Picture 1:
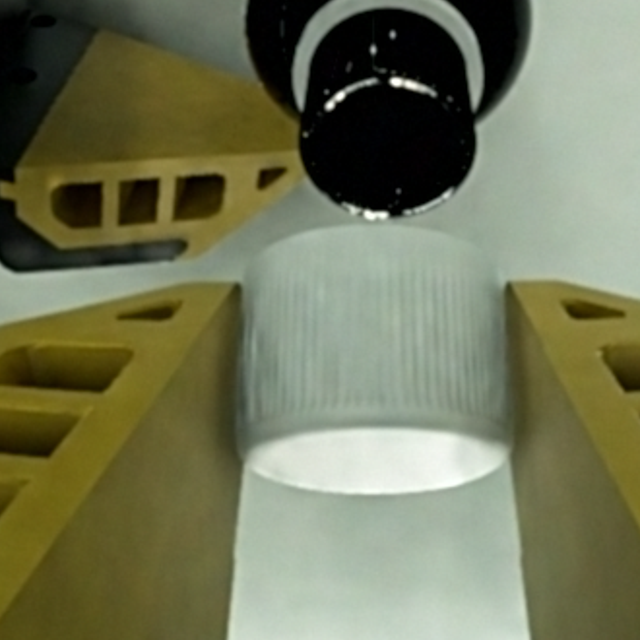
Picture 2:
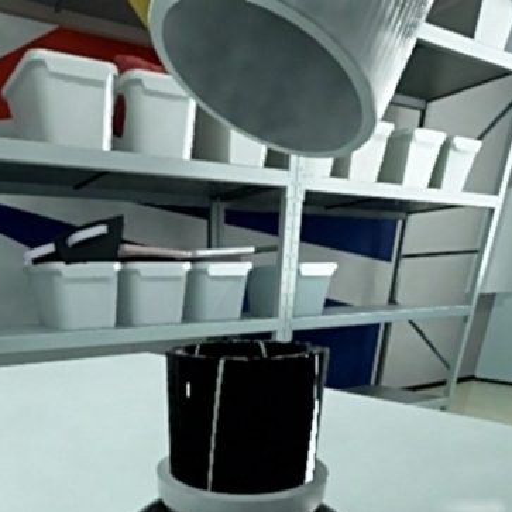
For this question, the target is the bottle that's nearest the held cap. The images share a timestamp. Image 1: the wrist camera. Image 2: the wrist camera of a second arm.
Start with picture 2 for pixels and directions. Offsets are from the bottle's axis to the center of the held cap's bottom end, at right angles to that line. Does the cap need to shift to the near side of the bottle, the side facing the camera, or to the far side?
far
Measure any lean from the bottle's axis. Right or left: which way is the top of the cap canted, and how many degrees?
Right, 22 degrees
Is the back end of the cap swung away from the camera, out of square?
Yes
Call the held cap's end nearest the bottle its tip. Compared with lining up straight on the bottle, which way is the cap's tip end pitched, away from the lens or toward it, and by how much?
Toward the lens, 9°
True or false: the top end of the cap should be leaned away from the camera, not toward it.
False
